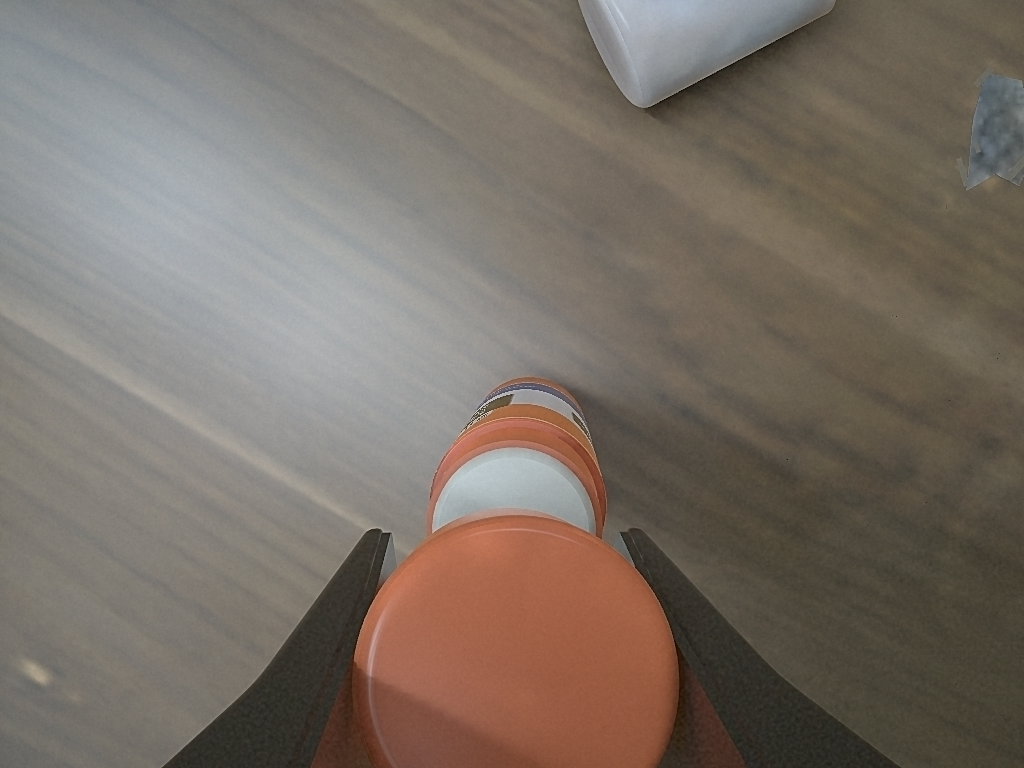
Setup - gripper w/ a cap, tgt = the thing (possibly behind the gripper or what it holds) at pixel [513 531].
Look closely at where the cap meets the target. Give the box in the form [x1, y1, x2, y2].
[340, 288, 820, 768]
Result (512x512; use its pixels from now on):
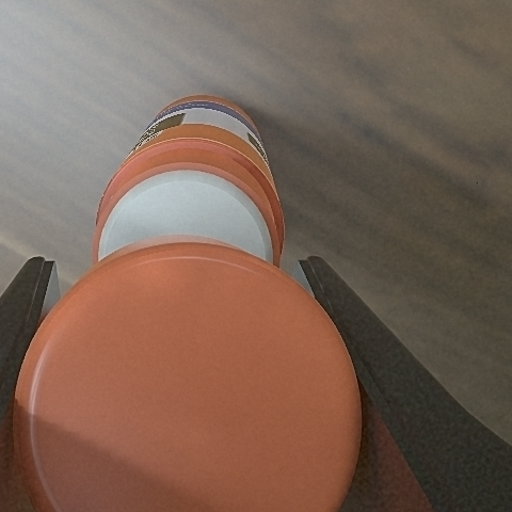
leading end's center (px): x=179, y=372
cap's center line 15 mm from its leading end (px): x=184, y=400
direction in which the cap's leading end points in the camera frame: [-0.03, 0.11, 0.99]
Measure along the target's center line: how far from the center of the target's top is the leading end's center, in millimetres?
Hard to tell when looking along the axis: probably 23 to 37 mm. A look from the side would help.
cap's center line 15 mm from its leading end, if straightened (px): x=171, y=434
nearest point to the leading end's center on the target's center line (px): x=172, y=334
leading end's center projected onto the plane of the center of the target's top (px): x=190, y=290
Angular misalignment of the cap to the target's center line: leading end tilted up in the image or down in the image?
down
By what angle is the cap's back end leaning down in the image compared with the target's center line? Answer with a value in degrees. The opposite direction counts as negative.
-11
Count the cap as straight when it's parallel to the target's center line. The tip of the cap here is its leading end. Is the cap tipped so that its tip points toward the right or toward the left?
Its tip points toward the left.
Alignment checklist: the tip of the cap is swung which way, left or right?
left
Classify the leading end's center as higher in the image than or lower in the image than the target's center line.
lower
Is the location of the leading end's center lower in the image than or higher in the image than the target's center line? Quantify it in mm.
3.9 mm lower
